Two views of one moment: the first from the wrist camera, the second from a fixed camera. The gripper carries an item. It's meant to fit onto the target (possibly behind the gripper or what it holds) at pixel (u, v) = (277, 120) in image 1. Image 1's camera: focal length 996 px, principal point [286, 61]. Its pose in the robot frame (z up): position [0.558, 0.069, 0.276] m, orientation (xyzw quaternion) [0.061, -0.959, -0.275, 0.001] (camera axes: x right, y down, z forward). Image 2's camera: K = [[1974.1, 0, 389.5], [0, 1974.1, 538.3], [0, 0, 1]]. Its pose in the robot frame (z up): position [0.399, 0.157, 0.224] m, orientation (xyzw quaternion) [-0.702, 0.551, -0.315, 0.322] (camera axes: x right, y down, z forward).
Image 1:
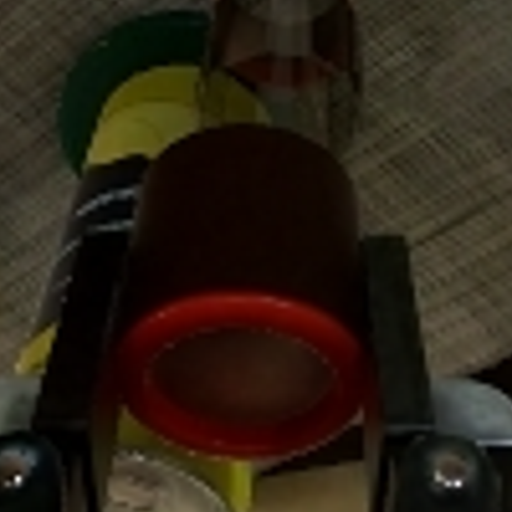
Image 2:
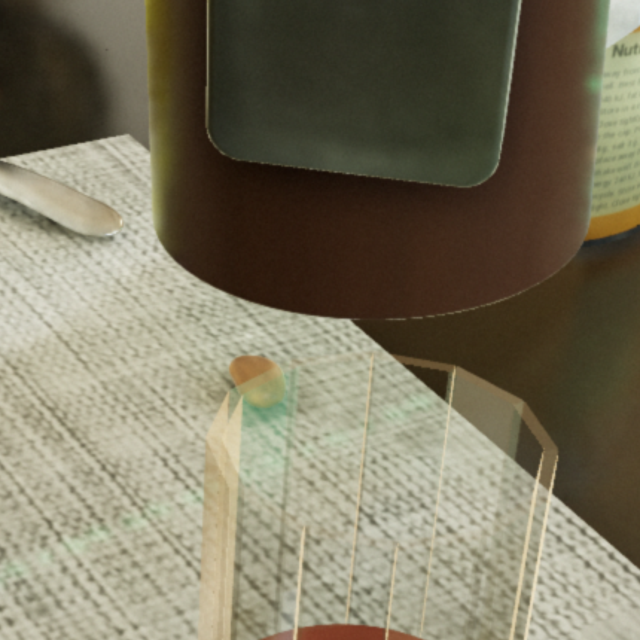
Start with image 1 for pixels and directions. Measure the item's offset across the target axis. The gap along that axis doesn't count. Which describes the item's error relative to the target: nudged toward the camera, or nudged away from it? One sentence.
It's nudged away from the camera.

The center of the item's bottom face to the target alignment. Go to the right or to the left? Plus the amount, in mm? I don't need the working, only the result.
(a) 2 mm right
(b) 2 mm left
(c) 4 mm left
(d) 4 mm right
d

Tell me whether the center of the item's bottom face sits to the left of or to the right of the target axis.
left

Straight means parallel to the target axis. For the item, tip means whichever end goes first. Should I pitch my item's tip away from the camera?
Yes.

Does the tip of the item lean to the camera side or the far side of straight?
It leans to the camera side, by 4°.

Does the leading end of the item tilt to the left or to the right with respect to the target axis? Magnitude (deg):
left, 1 degree

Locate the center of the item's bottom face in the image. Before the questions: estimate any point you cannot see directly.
[248, 207]

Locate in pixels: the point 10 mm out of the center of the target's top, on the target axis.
[275, 152]

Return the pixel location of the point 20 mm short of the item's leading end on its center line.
[242, 297]

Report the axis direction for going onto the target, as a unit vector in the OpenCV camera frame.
[0.03, -0.53, 0.85]

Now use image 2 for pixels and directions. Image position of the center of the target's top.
[383, 443]

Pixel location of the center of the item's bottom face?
[371, 211]

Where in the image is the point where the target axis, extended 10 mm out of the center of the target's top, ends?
[392, 351]

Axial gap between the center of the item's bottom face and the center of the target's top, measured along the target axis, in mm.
22 mm

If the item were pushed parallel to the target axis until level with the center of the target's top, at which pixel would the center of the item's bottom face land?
[352, 414]

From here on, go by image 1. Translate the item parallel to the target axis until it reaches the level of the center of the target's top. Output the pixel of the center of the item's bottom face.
[255, 134]

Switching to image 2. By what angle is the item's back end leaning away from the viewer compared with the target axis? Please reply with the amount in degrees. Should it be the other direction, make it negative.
-1

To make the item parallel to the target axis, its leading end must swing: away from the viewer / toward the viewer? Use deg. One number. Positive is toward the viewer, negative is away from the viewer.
1
